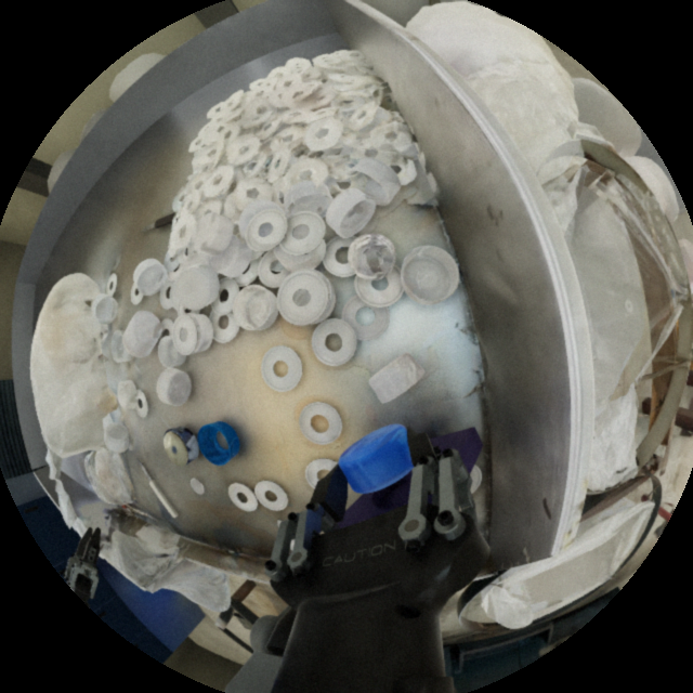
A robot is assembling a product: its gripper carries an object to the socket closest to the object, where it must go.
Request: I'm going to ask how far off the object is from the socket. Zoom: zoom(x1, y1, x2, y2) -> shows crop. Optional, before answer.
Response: zoom(310, 410, 460, 560)
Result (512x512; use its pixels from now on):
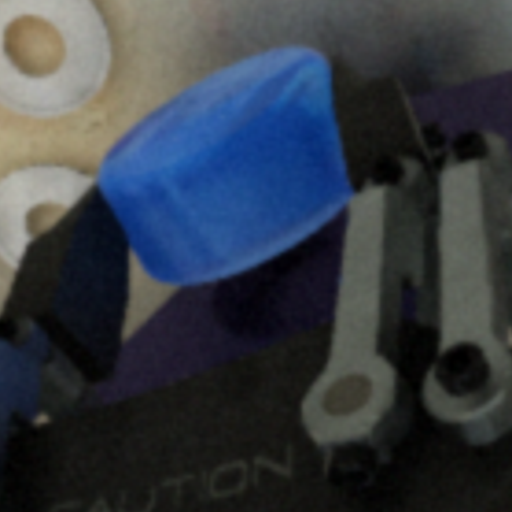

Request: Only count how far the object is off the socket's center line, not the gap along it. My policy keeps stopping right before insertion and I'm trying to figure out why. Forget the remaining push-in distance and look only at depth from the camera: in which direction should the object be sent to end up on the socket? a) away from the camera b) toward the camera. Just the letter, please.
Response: a

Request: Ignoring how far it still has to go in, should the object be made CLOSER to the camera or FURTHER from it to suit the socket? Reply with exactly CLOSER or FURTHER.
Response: FURTHER
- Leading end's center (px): x=259, y=201
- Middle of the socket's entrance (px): x=316, y=254
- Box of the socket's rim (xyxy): [211, 179, 426, 338]
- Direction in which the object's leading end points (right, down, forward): [0.50, 0.86, -0.11]
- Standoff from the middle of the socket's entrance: 28.4 mm
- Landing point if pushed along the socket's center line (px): x=318, y=293
